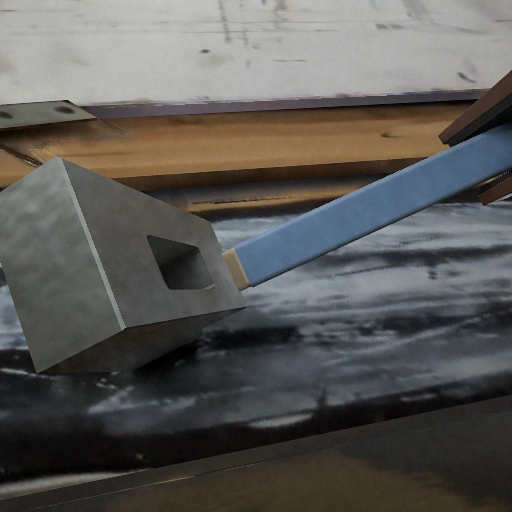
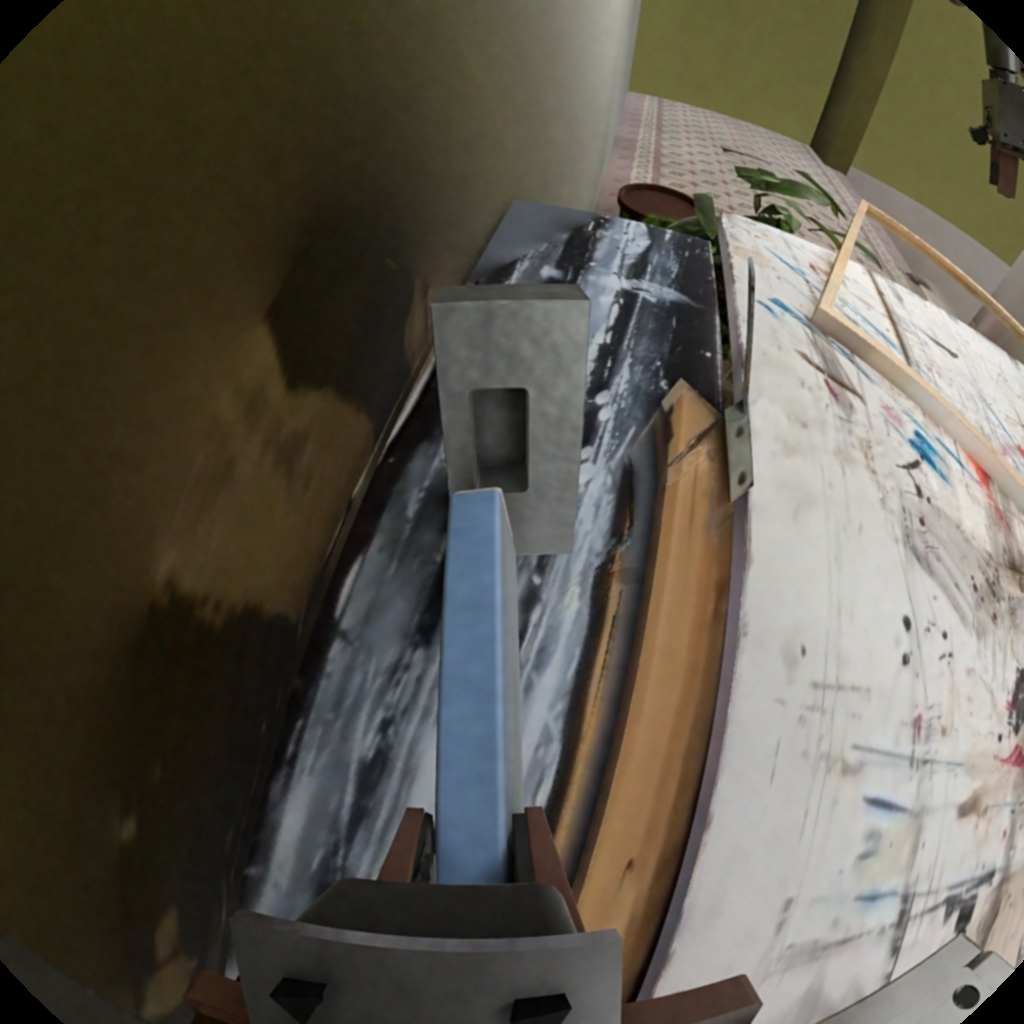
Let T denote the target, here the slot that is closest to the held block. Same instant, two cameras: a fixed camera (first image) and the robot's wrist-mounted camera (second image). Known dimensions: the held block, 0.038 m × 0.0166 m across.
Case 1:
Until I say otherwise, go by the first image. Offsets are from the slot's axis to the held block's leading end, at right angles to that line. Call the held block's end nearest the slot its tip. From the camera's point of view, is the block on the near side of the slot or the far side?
The far side.
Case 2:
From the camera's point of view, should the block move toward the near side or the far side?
Toward the near side.
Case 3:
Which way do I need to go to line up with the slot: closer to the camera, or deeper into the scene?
Closer to the camera.
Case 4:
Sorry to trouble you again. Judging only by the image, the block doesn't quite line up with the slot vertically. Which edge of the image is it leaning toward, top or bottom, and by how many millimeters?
Bottom, 11 mm
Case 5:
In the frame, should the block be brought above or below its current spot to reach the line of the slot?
Above
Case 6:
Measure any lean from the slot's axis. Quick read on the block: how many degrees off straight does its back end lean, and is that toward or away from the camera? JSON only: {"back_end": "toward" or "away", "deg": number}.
{"back_end": "away", "deg": 13}
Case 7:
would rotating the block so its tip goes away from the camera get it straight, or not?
yes
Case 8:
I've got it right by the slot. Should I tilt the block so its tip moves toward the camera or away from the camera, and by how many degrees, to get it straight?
Tip away from the camera, 13°
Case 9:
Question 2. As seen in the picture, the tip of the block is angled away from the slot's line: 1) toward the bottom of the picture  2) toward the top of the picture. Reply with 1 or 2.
2
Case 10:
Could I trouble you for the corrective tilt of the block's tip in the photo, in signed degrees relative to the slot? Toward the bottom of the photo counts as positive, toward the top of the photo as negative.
+3°
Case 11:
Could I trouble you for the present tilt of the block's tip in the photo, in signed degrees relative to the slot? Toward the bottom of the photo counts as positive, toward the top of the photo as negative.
-3°
